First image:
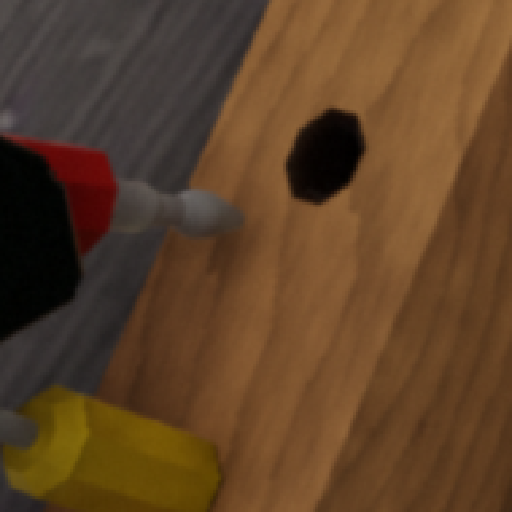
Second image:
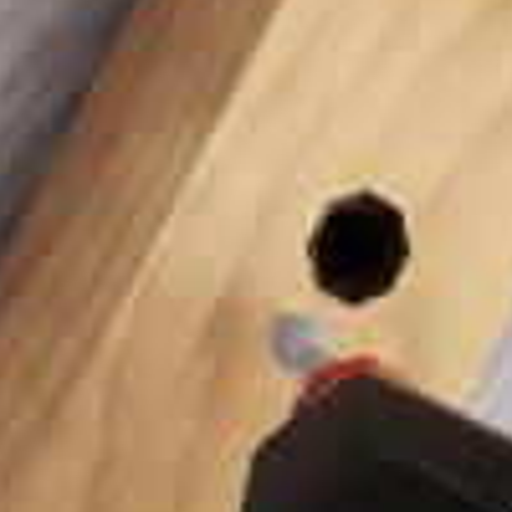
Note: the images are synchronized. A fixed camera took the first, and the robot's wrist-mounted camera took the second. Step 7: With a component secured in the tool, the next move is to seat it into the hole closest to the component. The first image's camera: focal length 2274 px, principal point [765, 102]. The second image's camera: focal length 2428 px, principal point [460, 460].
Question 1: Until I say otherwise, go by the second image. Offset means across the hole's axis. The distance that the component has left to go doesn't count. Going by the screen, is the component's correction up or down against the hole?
The correction is up on the screen.

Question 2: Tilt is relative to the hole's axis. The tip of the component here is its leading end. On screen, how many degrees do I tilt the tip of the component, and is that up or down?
14.0°, down

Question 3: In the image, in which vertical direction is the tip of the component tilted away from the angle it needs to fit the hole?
Up

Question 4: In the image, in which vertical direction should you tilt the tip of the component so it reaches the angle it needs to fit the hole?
Down

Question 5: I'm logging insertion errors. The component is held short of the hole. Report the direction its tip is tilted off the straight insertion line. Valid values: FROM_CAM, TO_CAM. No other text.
FROM_CAM

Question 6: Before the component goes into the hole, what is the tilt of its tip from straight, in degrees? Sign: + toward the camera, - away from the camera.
-3.5°

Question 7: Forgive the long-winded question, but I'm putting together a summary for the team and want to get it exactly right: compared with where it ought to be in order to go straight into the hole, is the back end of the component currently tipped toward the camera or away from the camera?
Toward

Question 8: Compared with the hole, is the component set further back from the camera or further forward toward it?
Further forward

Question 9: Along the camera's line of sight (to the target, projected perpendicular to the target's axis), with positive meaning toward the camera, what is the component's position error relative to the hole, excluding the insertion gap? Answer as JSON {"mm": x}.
{"mm": 5.5}
